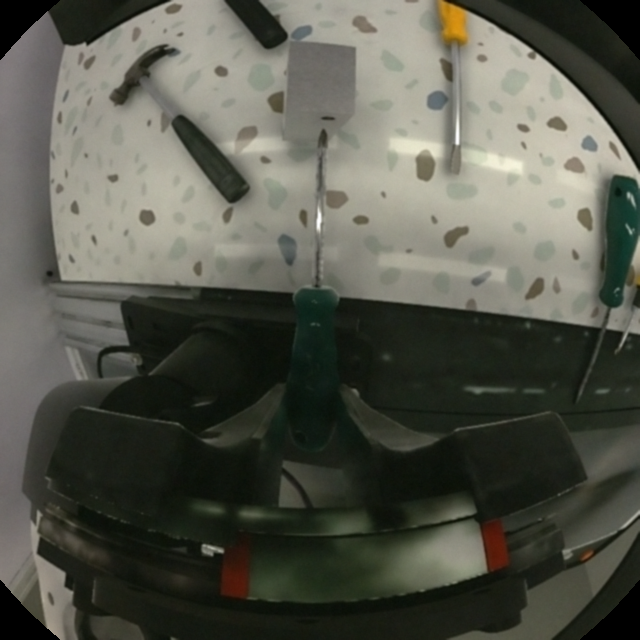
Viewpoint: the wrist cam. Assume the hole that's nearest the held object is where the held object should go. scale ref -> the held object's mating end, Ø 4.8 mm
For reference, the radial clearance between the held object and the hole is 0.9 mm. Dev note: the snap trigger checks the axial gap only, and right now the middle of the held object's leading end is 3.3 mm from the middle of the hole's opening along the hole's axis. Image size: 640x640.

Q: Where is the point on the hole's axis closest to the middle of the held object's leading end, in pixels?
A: [327, 125]
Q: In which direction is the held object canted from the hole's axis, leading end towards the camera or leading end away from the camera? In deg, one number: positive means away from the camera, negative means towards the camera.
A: 9
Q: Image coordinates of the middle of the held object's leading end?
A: [323, 128]
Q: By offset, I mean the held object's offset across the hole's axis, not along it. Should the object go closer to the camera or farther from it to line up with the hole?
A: Closer
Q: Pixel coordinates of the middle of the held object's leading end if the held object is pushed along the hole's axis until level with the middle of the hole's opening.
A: [323, 122]
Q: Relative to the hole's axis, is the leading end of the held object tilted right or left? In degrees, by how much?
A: 0°
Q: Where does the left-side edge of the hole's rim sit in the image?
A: [320, 118]
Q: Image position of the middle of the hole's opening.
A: [328, 118]
